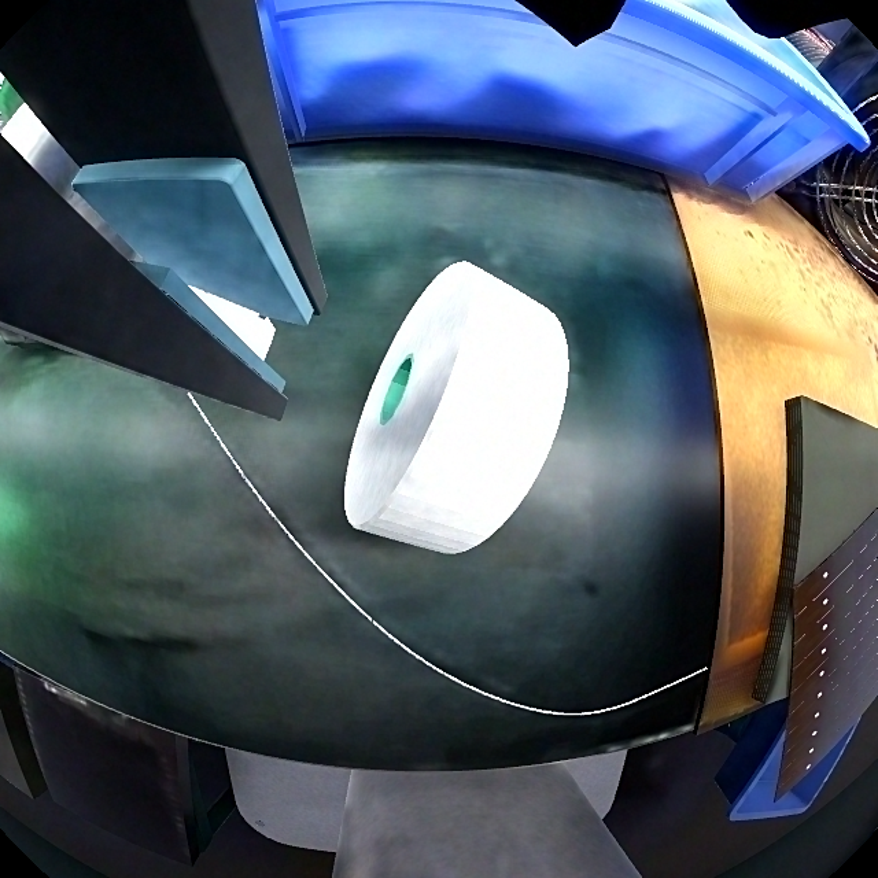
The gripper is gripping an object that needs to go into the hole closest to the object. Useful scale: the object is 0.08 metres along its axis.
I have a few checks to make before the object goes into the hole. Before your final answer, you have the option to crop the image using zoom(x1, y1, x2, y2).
zoom(160, 240, 450, 530)
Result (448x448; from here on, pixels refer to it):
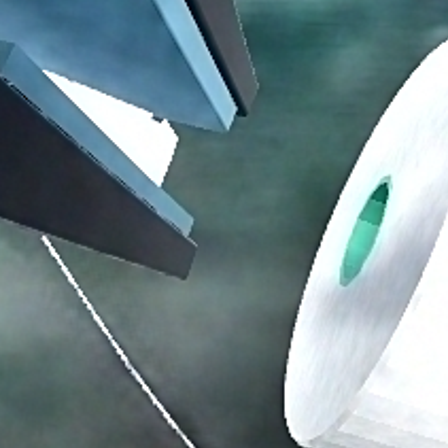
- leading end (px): (163, 171)
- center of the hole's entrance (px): (364, 230)
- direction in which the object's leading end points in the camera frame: [0.81, 0.31, 0.51]
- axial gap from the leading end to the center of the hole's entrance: 27 mm
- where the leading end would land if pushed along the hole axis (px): (359, 250)
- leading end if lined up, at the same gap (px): (173, 152)
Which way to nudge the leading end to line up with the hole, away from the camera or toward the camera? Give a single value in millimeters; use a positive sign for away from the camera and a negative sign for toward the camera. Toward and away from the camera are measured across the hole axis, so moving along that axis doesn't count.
2
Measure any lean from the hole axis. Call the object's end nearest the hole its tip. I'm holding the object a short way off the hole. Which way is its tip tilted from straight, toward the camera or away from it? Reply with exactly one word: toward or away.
away
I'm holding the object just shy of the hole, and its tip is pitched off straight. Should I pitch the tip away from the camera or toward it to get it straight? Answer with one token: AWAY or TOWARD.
TOWARD
